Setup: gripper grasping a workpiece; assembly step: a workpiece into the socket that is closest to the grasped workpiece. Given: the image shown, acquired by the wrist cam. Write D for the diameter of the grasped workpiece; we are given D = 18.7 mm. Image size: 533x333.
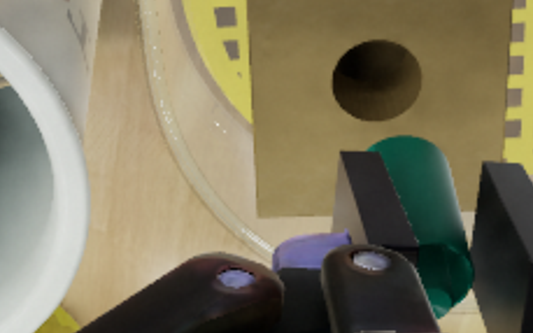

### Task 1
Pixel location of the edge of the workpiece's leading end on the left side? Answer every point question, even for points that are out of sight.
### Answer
(353, 187)

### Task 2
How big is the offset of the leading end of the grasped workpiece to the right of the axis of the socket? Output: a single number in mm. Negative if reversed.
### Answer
0.0

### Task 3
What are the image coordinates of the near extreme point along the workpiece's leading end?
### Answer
(390, 136)

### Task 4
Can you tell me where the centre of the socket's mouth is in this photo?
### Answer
(376, 81)

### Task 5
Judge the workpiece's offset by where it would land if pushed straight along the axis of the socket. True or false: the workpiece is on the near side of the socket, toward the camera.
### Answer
False

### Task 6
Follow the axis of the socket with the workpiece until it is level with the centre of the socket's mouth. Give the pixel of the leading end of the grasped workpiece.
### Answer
(384, 110)

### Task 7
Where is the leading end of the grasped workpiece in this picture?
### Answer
(401, 176)

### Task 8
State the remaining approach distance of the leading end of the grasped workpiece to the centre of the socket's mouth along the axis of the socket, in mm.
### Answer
28.4 mm

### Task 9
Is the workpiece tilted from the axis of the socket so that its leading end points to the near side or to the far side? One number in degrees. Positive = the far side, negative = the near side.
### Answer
-3.9

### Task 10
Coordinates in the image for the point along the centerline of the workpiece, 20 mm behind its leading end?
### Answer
(416, 241)

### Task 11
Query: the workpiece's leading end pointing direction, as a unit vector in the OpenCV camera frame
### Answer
[0.02, -0.46, 0.89]
